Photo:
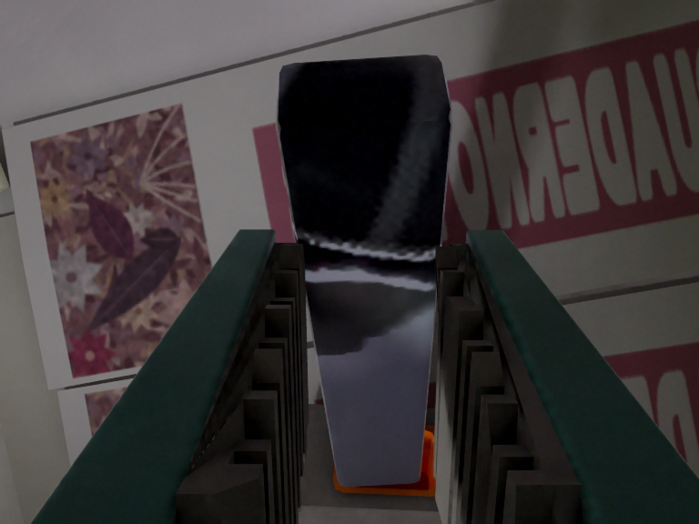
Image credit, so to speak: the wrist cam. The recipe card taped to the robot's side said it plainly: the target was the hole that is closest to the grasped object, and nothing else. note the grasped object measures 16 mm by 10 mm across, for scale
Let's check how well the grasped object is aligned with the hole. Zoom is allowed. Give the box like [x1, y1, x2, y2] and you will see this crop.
[230, 264, 490, 524]
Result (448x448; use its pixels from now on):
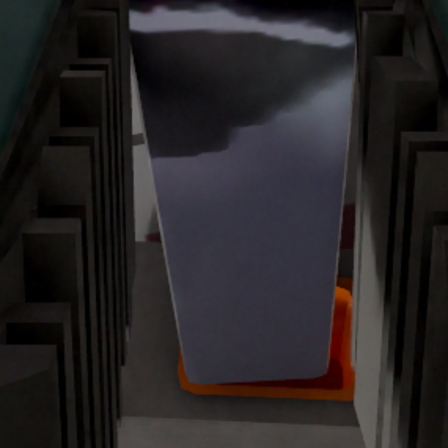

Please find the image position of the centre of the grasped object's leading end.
[254, 340]

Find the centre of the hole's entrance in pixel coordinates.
[274, 334]

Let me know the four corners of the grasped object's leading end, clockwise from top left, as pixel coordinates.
[182, 302], [321, 295], [330, 380], [185, 388]

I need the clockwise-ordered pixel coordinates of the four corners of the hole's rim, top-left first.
[198, 281], [353, 287], [355, 390], [192, 383]

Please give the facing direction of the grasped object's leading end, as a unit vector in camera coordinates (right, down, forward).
[0.05, 0.60, 0.80]

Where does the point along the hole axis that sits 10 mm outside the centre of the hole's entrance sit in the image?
[275, 299]

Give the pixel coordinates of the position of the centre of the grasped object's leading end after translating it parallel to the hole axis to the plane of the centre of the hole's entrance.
[255, 350]

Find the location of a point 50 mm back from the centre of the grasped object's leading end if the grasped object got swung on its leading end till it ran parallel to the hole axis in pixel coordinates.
[252, 107]

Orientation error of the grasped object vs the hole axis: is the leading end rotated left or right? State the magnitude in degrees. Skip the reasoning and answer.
right, 1°

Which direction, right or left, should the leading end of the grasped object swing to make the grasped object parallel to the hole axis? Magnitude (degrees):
left, 1°

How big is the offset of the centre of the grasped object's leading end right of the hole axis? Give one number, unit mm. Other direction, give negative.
-2.2

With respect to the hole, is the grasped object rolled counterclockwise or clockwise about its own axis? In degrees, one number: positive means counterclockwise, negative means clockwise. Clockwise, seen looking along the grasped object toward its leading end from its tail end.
+5

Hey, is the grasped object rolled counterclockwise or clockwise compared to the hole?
counterclockwise

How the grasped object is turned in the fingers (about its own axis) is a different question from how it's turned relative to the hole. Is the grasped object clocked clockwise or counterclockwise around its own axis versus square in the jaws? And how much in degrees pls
counterclockwise, 3°

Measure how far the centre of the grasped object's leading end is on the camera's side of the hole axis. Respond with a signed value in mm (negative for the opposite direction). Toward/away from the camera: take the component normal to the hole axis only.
+2.0

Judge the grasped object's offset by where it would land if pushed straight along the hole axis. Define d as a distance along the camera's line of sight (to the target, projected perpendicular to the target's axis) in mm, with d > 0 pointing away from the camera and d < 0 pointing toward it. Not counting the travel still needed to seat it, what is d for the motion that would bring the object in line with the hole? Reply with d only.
2.0

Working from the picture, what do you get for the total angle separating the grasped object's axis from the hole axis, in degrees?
1°
